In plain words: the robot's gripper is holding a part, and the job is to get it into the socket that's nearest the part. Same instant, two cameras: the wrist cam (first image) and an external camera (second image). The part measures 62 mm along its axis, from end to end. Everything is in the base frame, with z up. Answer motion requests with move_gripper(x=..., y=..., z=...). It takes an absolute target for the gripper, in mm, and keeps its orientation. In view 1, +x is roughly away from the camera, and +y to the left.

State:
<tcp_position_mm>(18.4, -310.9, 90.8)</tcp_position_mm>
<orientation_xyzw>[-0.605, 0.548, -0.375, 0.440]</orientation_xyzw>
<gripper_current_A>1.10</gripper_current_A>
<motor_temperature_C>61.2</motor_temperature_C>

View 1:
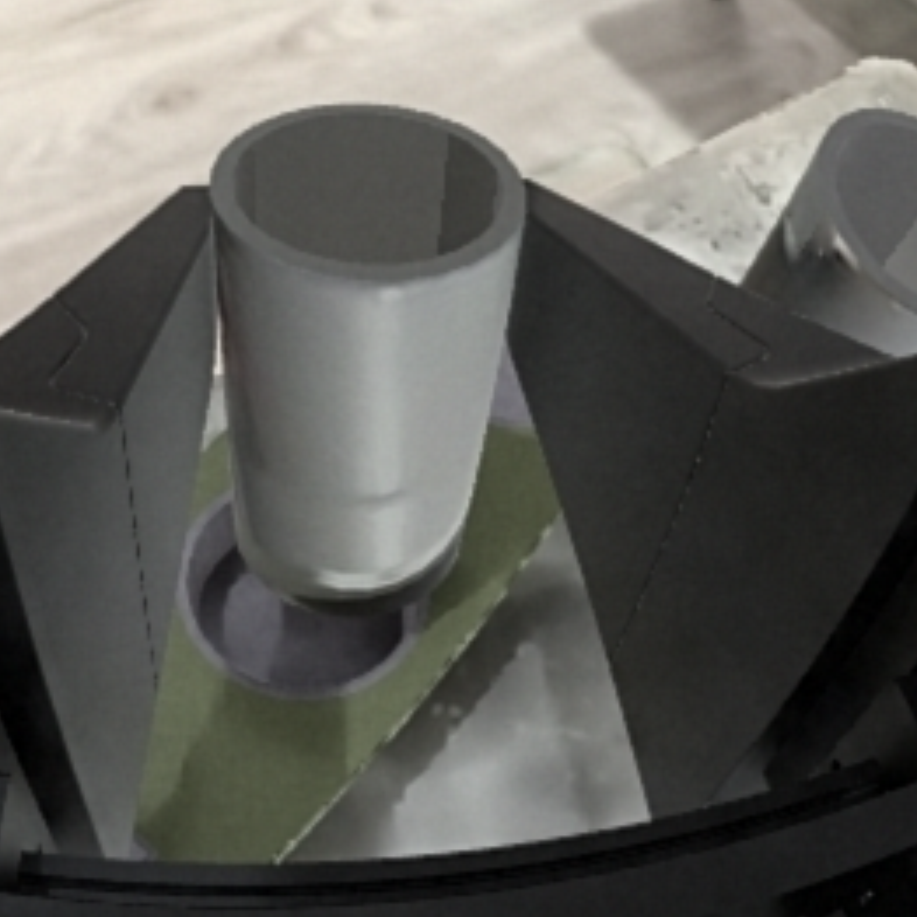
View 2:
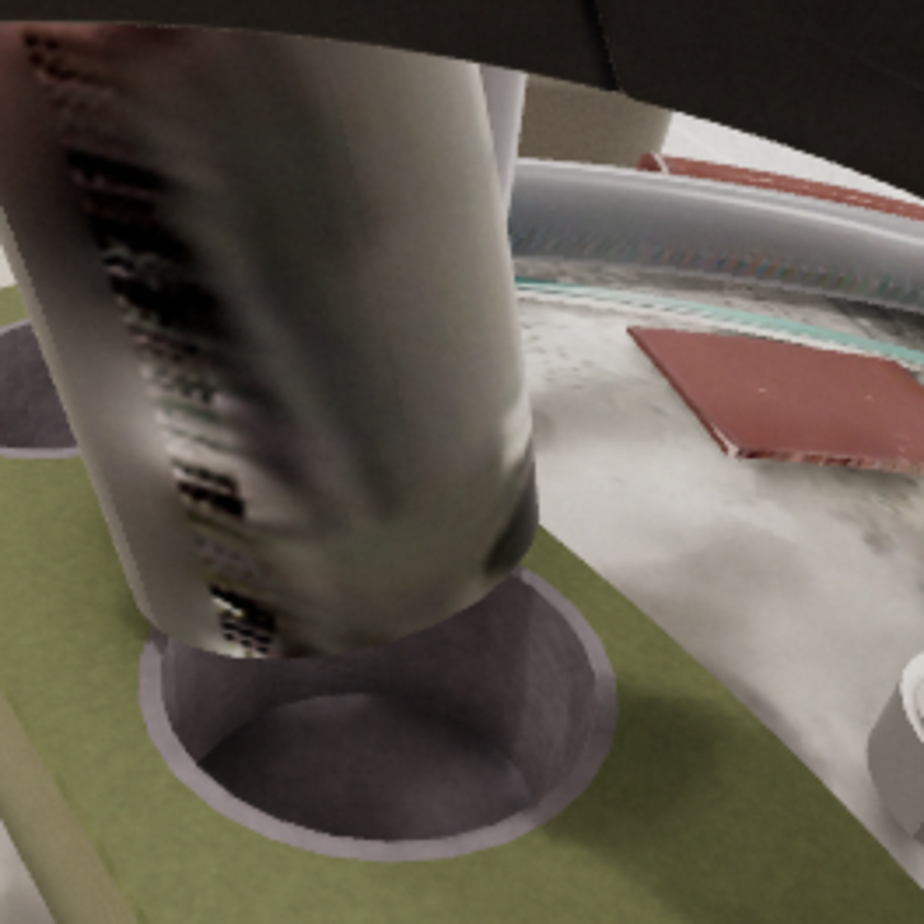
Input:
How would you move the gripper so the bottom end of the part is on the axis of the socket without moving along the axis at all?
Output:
move_gripper(x=11.2, y=-304.9, z=90.8)
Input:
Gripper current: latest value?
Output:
1.10 A
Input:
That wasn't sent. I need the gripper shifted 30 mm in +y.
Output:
move_gripper(x=18.4, y=-280.9, z=90.8)
